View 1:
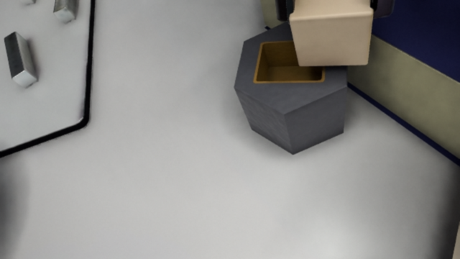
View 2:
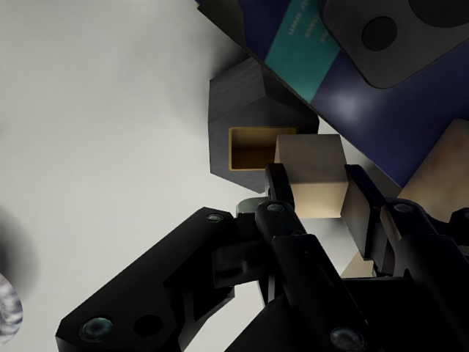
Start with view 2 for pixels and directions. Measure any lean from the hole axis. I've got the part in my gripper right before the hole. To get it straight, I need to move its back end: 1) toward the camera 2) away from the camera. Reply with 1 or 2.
1
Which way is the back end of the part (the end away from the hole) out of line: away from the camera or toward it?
Away from the camera
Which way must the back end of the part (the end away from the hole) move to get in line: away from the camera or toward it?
Toward it
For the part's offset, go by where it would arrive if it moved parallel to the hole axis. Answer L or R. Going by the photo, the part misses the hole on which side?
R
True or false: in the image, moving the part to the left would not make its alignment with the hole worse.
True
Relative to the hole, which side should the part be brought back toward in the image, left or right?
Left
